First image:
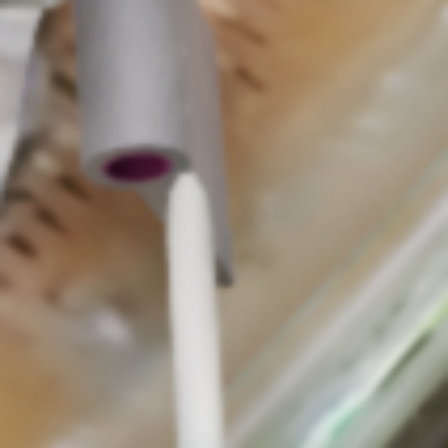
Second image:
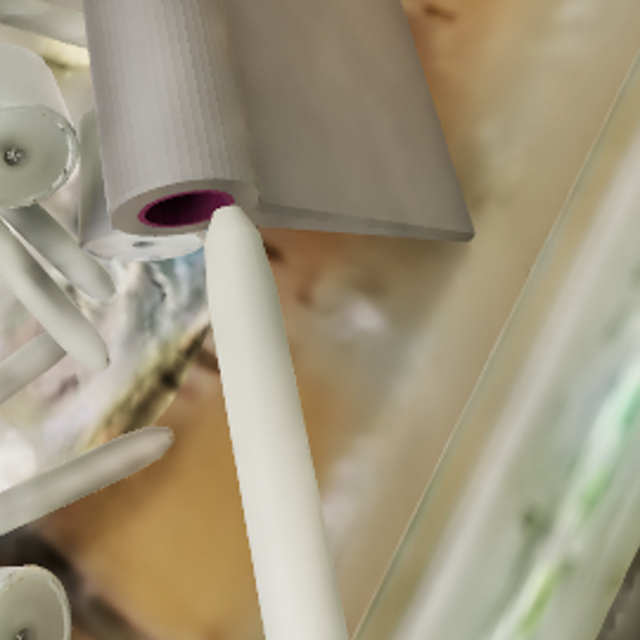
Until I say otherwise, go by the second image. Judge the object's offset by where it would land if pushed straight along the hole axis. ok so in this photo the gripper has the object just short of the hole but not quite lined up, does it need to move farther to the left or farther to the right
farther to the left

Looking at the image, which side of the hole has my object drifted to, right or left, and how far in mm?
Right, 3.6 mm

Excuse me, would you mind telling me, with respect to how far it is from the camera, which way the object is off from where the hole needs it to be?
Too near the camera

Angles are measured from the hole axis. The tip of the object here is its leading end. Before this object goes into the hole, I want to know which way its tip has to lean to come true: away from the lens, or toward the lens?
Away from the lens

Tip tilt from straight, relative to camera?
2° toward the camera.

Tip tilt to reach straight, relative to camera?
2° away from the camera.
